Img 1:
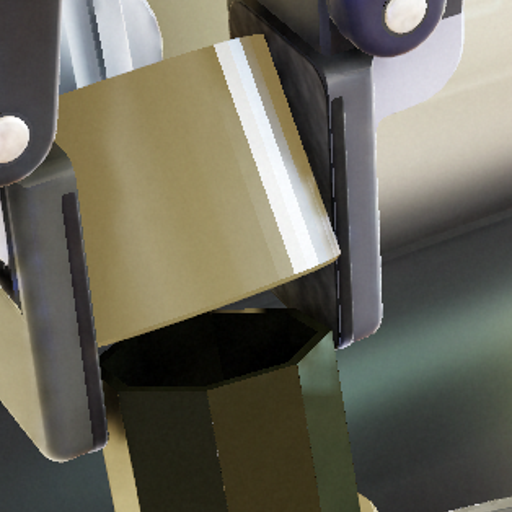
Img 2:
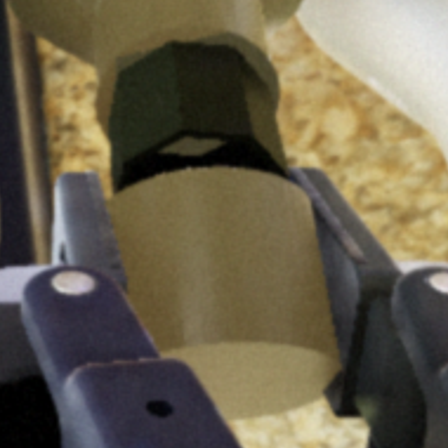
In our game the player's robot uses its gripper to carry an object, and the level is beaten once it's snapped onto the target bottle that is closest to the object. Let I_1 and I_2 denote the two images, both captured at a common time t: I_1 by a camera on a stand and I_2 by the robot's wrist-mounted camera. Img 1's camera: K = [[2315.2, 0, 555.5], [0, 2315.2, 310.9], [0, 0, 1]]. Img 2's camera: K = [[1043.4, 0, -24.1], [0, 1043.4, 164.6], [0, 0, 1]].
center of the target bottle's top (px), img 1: (209, 348)
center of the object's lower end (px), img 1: (202, 305)
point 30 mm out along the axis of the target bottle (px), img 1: (162, 80)
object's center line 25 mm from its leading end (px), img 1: (123, 86)
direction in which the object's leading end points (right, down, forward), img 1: [0.32, 0.94, 0.10]
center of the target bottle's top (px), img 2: (199, 195)
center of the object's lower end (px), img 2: (199, 220)
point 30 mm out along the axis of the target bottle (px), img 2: (221, 353)
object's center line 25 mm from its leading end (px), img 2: (219, 382)
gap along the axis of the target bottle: 4.6 mm
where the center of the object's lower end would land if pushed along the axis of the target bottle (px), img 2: (196, 198)
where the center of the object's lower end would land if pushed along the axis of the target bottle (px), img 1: (209, 345)

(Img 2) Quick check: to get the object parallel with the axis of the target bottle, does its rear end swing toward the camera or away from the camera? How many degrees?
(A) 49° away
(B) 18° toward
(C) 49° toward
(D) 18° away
B

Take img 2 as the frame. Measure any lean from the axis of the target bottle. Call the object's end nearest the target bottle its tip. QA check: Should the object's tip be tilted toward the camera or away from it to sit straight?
The tip should be tilted 18° away from the camera.

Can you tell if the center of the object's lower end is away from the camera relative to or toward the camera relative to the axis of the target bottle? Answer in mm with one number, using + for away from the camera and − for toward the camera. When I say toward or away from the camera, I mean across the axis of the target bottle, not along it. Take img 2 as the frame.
0.6

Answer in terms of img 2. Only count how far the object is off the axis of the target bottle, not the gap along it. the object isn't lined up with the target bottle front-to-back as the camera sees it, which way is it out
back, away from the camera

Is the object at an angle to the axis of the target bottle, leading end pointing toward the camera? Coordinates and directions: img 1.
yes

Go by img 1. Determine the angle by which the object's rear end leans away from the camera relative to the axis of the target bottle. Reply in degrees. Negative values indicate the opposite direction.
15
